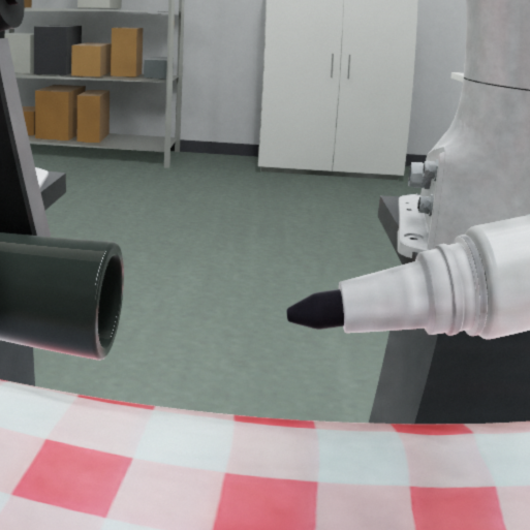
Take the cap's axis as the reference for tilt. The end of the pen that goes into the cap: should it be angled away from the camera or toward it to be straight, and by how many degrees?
Toward the camera, 4.9°
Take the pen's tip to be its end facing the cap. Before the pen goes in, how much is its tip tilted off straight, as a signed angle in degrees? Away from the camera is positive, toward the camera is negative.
+4.9°
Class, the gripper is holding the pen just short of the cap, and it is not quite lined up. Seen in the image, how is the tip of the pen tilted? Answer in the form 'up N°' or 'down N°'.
down 11.8°
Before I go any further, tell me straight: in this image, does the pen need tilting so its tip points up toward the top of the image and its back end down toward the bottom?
Yes
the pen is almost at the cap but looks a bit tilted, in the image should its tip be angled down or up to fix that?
its tip should be angled up.
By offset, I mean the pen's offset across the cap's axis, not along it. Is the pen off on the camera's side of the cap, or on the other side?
the other side
